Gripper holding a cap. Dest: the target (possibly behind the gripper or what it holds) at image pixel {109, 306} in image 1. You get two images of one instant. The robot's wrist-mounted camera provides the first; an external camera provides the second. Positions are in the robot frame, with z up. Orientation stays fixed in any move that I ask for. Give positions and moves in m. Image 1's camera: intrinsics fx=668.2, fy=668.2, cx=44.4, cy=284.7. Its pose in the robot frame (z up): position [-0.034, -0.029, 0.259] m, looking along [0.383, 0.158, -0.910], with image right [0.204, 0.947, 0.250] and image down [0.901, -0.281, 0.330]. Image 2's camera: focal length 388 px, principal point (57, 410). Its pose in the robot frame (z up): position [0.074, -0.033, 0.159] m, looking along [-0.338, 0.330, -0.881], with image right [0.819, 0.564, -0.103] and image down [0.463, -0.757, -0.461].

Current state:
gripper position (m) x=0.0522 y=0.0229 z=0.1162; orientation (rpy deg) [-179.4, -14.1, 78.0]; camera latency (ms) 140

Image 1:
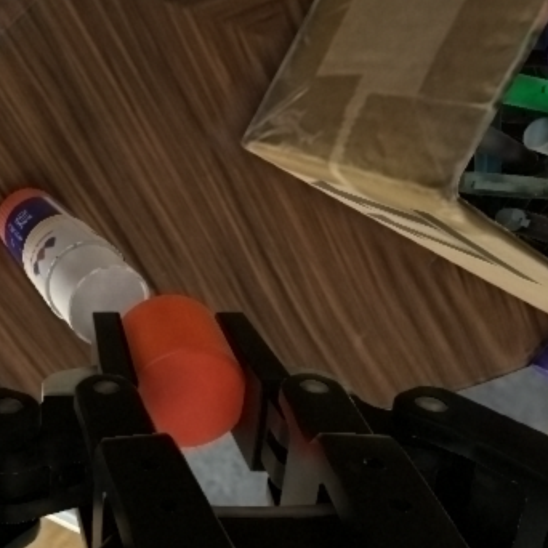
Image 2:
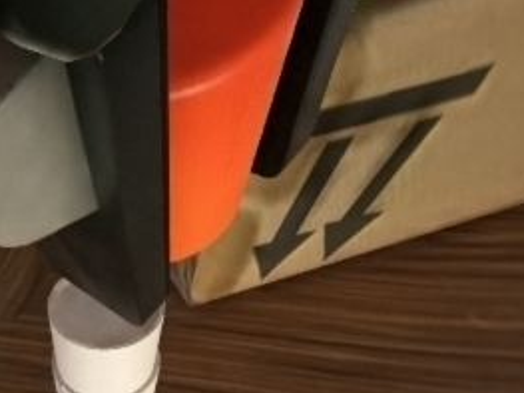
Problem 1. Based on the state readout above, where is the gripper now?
x=0.0522 y=0.0229 z=0.1162

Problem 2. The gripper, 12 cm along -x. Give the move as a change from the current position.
x=-0.1200 y=0.0000 z=0.0000

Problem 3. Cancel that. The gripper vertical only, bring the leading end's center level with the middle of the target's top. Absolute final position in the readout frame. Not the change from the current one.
x=0.0522 y=0.0229 z=0.0958
